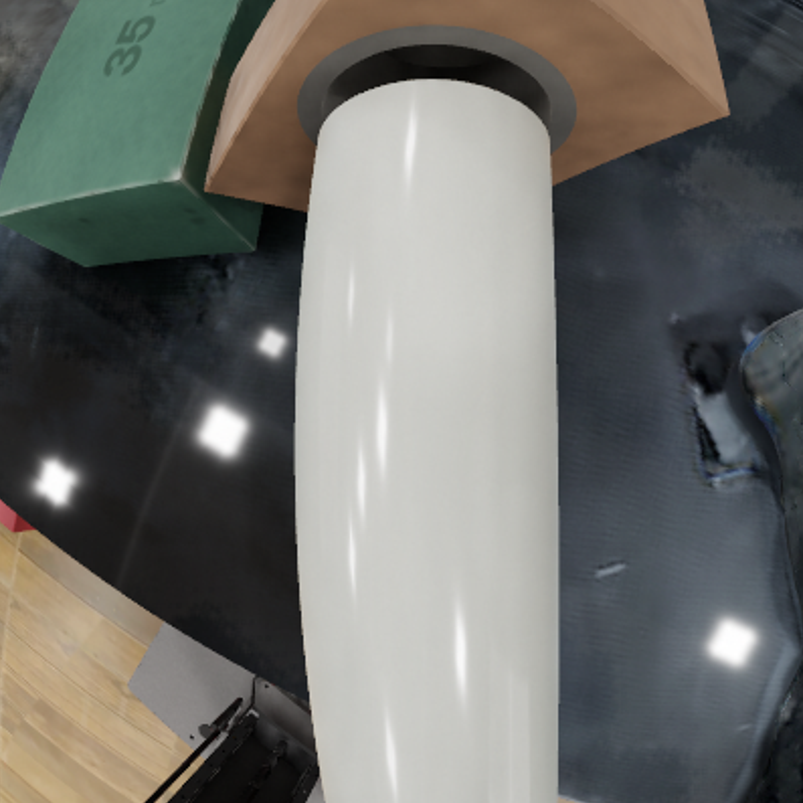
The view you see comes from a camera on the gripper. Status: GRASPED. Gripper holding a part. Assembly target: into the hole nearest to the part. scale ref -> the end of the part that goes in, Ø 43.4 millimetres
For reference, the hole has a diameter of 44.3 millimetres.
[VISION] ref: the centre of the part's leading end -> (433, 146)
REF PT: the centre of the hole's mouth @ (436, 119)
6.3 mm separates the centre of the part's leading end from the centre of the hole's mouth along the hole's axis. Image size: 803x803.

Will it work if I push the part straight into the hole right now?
Yes. It's lined up and straight, so slide it straight in.
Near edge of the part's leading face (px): (439, 75)
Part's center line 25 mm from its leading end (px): (428, 266)
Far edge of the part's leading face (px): (430, 197)
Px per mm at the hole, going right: 5.2
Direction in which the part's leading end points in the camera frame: [-0.01, -1.00, 0.03]
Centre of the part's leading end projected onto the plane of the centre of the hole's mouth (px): (435, 120)
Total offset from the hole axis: 0 mm
